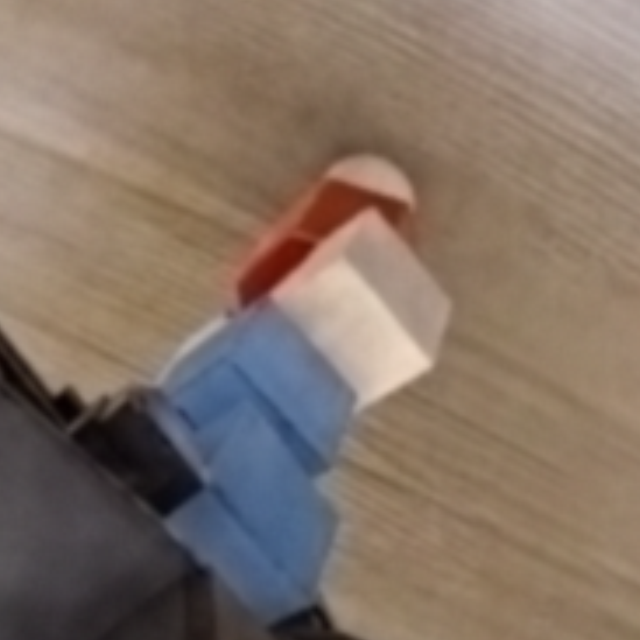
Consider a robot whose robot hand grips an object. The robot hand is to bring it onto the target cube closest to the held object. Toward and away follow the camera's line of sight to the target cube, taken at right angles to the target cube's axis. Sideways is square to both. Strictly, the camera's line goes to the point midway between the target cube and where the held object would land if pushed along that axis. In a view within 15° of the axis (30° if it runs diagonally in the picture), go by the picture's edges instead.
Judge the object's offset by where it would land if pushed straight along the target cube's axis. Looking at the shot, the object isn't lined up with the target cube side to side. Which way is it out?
Right
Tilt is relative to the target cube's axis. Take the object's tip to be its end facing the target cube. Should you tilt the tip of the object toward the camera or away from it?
toward
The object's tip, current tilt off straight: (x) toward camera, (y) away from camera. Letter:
y
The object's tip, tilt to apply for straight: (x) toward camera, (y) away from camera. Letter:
x
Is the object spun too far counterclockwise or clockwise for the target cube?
Clockwise
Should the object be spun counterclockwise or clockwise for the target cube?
Counterclockwise
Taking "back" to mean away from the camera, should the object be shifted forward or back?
forward
